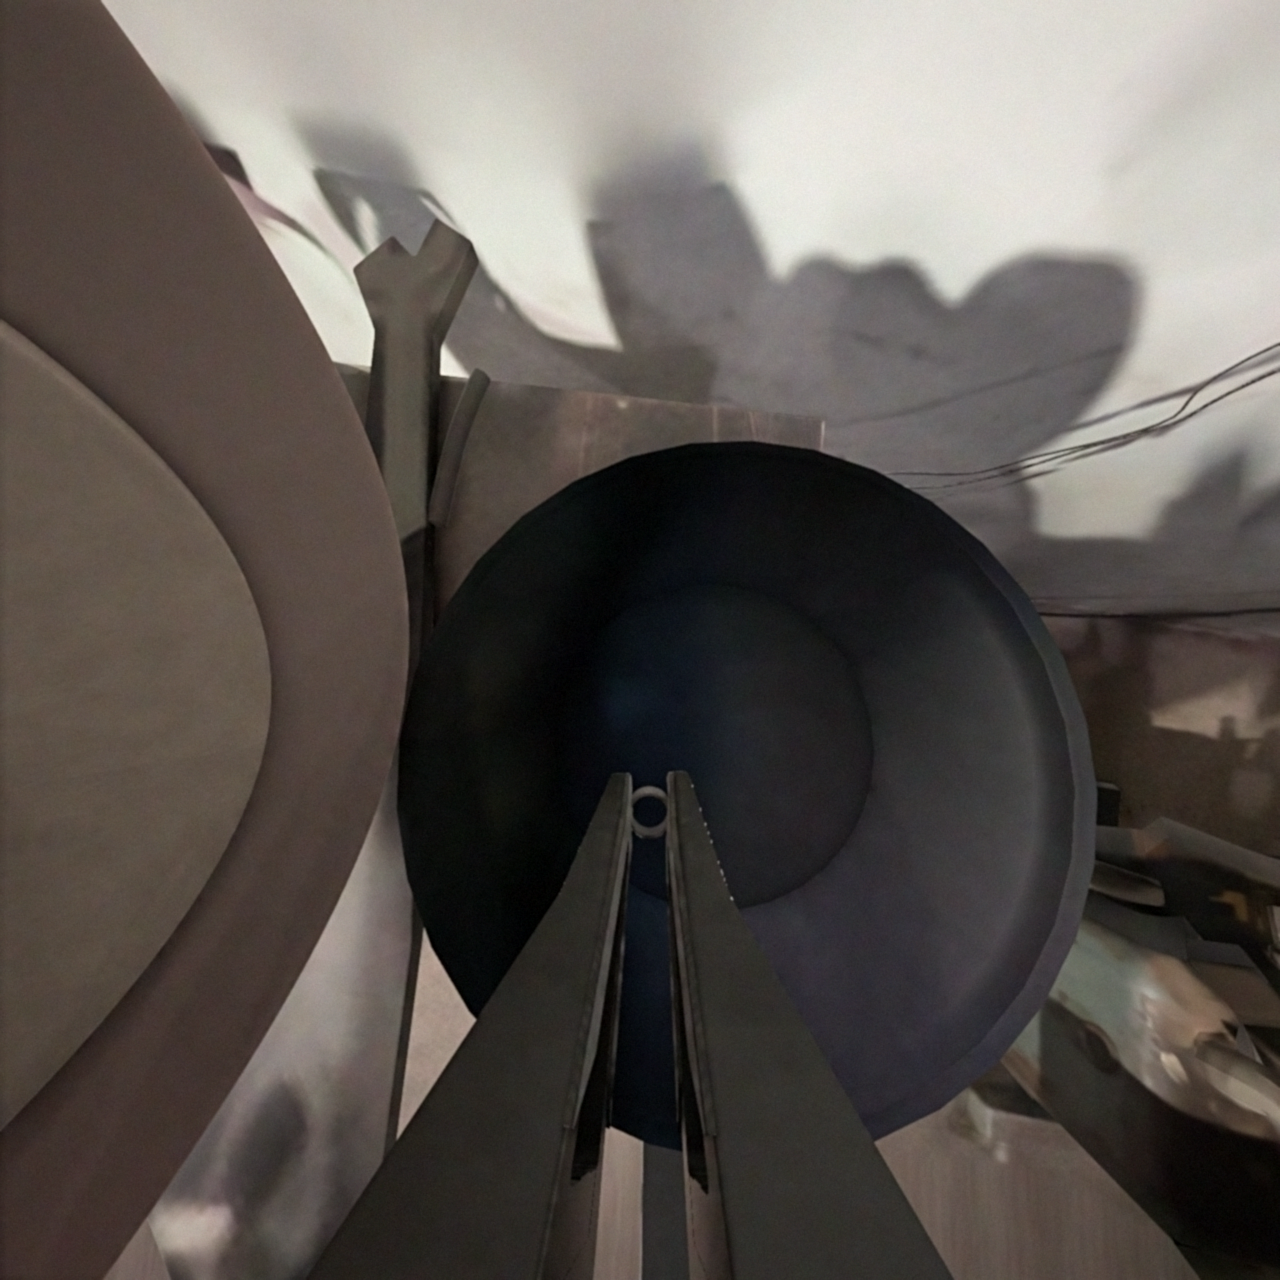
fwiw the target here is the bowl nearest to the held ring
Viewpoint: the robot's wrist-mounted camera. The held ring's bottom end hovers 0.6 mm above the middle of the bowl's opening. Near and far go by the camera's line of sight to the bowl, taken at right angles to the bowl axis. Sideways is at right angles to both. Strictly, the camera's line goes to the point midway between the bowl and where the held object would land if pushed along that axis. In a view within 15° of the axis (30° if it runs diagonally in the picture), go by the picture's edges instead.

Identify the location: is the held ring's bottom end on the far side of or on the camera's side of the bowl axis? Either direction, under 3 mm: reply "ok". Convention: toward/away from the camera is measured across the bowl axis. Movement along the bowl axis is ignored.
ok
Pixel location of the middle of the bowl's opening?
(739, 765)
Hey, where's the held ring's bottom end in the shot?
(649, 808)
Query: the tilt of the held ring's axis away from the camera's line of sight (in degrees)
19 degrees
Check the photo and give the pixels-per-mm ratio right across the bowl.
3.6
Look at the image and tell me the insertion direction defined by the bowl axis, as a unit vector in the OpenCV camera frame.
[0.02, 0.11, 0.99]
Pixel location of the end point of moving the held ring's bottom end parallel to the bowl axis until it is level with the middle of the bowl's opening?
(649, 807)
